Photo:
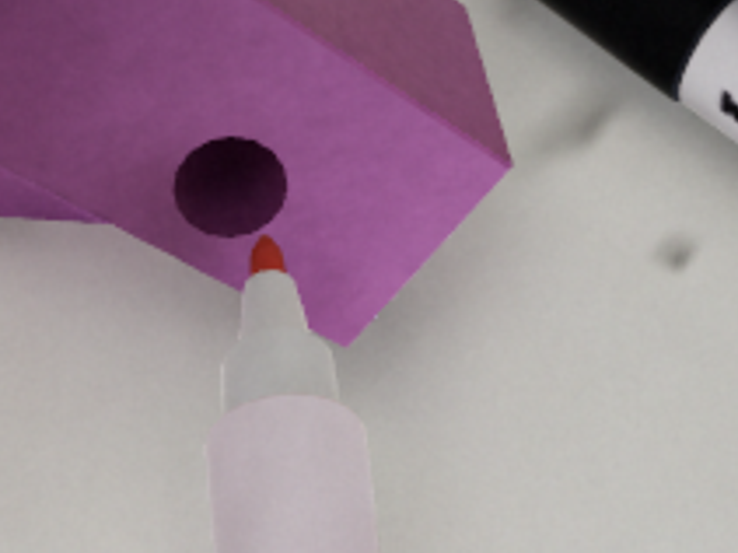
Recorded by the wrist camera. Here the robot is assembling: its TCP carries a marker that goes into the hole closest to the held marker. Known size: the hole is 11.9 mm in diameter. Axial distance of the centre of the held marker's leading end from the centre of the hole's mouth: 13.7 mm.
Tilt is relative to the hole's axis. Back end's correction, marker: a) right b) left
a

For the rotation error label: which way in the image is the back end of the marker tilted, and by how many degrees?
Left, 2°

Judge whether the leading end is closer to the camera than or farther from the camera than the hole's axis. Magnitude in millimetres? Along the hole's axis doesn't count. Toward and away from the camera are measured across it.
Closer, 3.9 mm

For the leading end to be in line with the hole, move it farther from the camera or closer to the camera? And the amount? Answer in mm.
Farther, 3.9 mm

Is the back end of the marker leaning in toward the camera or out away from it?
away

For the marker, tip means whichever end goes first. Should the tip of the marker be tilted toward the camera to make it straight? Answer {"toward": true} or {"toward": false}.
{"toward": false}

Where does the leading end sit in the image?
(264, 237)

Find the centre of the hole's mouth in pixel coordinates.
(230, 188)

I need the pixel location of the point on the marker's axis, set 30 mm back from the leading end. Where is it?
(291, 503)

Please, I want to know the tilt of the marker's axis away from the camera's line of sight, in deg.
49 degrees

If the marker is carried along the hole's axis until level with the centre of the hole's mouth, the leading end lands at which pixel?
(251, 151)
